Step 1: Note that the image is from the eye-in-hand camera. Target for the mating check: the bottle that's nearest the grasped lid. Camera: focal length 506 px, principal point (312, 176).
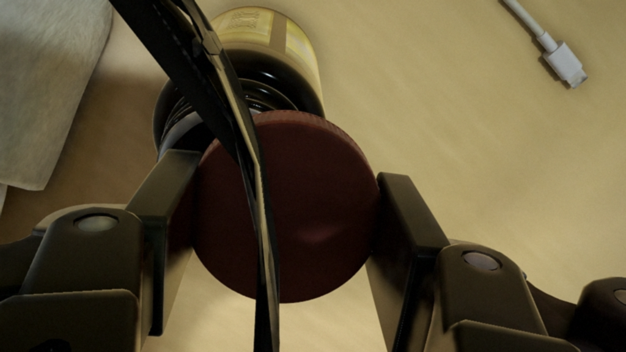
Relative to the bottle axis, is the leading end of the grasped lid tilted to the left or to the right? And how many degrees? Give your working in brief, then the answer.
Leading end at (284, 200)
10 mm back along its center line: (284, 217)
If it were straight, that would be at (284, 225)
The difference has a component of 0.8 px to the left
At about 4.83 px/mm, that's 0.8 / 4.83 = 0.2 mm
Its rear end leans asin(0.2 / 10) = 1° that way, so its leading end points to the right
So: 1 deg right
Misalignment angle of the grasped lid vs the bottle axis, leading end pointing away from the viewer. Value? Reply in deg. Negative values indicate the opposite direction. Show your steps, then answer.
If it were straight, the grasped lid would be seen about 31° from end-on
It's seen about 21° from end-on
Its rear end leans 31 - 21 = 10° toward the viewer, so its leading end points away from the viewer
So: 10
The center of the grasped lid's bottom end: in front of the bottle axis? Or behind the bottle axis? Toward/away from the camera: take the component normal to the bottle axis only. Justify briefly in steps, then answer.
Leading end at (284, 200), bottle at (231, 176)
Gap along the axis ≈ 6.5 mm
Pushed straight on, it lands at (285, 185)
Its miss has a component of 2.6 px away from the viewer
Scale that way ≈ 3.71 px/mm
Offset = 2.6 / 3.71 = 0.7 mm
So: Behind
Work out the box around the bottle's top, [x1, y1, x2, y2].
[155, 107, 305, 238]
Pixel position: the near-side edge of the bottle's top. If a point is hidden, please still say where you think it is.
(238, 106)
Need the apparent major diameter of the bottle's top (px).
151
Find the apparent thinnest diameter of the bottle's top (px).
130
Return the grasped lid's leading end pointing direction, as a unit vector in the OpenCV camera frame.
[-0.05, -0.31, 0.95]
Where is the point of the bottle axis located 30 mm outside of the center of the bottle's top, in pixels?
(214, 256)
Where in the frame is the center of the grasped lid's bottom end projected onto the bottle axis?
(228, 191)
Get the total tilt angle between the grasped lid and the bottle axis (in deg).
11
